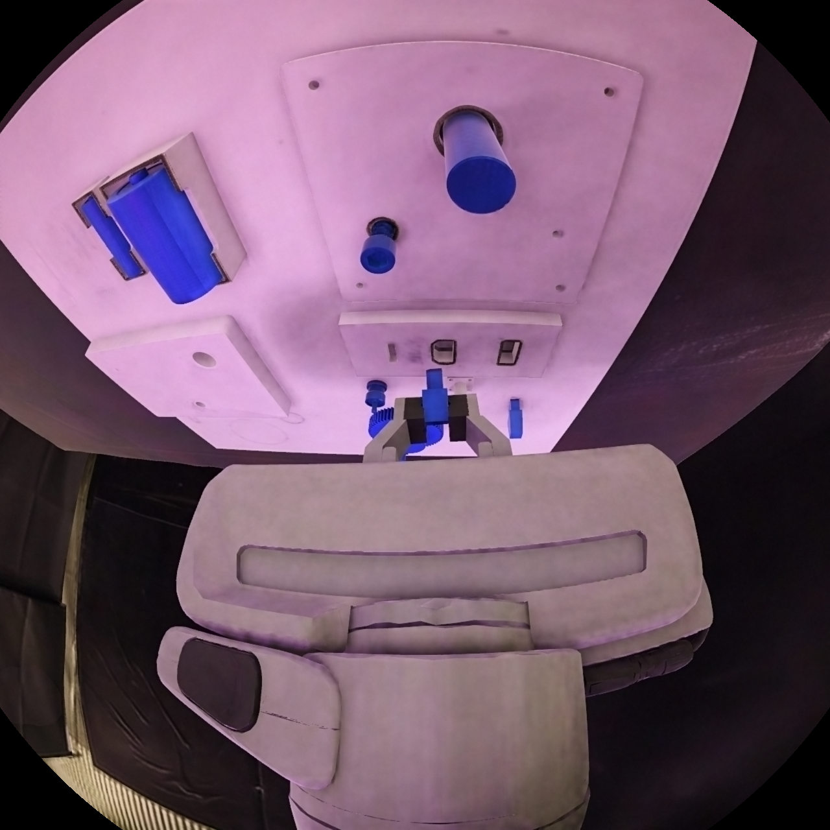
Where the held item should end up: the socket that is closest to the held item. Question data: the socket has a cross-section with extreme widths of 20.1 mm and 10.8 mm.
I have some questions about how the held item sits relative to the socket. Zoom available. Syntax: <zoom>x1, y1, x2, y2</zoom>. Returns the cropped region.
<zoom>320, 270, 500, 450</zoom>
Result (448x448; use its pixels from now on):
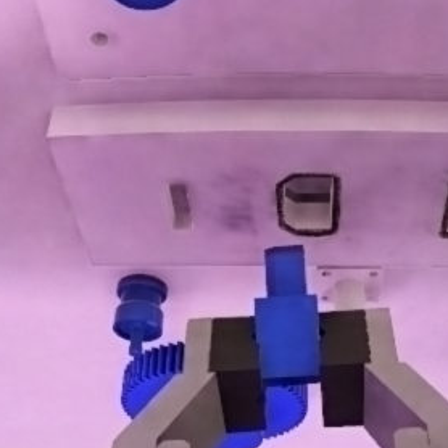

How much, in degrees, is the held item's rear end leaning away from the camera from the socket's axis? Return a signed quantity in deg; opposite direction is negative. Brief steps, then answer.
If it were straight, the held item would be seen about 56° from end-on
It's seen about 76° from end-on
Its rear end leans 76 - 56 = 20° farther from the camera, so its leading end points closer to the camera
Answer: 20

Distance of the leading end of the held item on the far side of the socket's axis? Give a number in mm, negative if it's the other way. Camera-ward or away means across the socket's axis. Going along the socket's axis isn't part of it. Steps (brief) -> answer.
Leading end at (286, 255), socket at (308, 205)
Gap along the axis ≈ 18.1 mm
Pushed straight in, it lands at (287, 186)
Its miss has a component of 19.4 px closer to the camera
Scale that way ≈ 2.79 px/mm
Offset = 19.4 / 2.79 = 7.0 mm
Answer: -7.0

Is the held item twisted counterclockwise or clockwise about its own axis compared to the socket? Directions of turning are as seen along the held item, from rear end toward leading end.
Counterclockwise

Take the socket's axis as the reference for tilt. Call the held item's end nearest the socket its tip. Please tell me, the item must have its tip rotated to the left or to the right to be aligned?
To the right.

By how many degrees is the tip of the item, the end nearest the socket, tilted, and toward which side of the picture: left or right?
4° to the left
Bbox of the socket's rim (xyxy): [283, 177, 333, 232]
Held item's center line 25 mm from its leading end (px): (292, 376)
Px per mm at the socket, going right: 4.5
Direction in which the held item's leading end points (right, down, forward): [-0.04, -0.99, 0.12]
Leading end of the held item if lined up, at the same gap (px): (308, 273)
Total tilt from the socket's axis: 21 degrees
